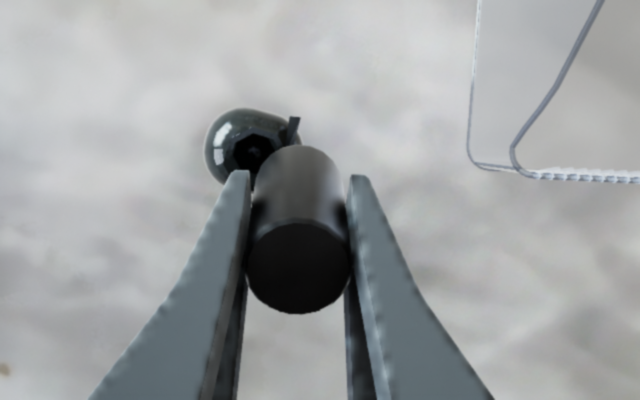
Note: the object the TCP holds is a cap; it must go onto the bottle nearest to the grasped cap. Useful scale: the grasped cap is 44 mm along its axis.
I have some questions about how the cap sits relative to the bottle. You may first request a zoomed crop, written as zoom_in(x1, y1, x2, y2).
zoom_in(170, 100, 450, 380)
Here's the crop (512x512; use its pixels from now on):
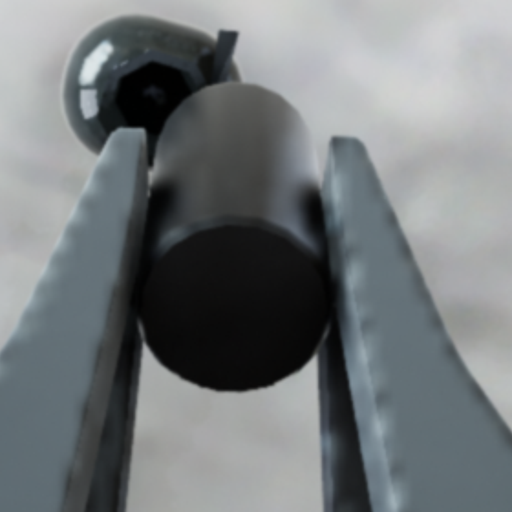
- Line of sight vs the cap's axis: 19 degrees
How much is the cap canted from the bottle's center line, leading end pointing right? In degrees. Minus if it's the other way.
5
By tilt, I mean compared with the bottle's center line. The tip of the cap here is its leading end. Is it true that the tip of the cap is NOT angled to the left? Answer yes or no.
yes
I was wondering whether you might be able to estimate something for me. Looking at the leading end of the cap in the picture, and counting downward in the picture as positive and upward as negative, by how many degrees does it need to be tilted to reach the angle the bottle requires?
+14°
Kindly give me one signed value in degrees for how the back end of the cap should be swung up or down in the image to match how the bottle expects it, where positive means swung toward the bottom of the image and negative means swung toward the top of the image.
-14°
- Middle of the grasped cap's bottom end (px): (236, 157)
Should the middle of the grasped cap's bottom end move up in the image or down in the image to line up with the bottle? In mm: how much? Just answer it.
Up, 6 mm
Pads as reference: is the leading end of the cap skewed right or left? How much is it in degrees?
0 degrees
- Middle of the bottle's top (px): (157, 110)
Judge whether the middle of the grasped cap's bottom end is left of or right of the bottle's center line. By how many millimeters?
Right, 10 mm
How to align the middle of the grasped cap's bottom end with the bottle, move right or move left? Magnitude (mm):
Left, 10 mm
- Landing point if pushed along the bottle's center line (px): (233, 154)
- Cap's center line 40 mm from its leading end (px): (234, 292)
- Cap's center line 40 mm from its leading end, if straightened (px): (271, 195)
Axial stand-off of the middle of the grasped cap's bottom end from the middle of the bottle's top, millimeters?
Unclear when looking along the axis: roughly 0 to 8 mm. A look from the side would settle it.
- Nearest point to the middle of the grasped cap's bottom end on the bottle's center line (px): (158, 112)
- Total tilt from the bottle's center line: 14 degrees
